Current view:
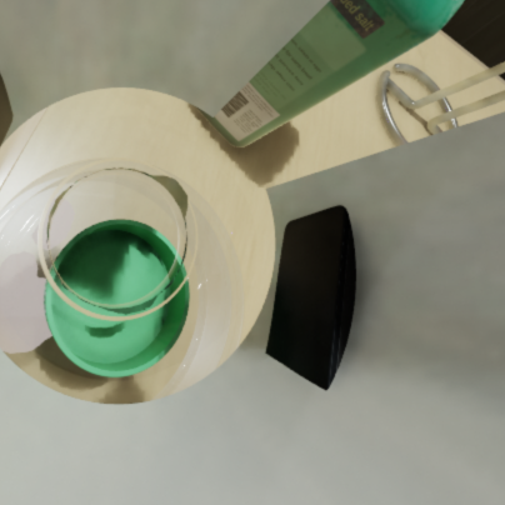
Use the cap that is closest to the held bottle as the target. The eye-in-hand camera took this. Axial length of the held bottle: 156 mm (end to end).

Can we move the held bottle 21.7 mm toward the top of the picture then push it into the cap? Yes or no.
No. That move goes the wrong way. Swing the held bottle's rear end 3.7° toward the top of the picture and 12.4° further from the camera, pivoting on its leading end. Move the held bottle 21.7 mm toward the bottom of the picture. Then slide it straight in.
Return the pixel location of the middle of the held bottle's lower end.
(116, 237)
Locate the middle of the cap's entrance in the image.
(122, 292)
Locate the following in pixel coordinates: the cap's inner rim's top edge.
(110, 224)
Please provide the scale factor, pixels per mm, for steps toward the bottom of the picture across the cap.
2.6
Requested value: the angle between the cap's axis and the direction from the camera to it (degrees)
17.6°
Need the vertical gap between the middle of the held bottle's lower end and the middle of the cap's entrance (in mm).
7.5 mm
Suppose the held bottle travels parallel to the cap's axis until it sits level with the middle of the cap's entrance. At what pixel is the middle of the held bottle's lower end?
(111, 239)
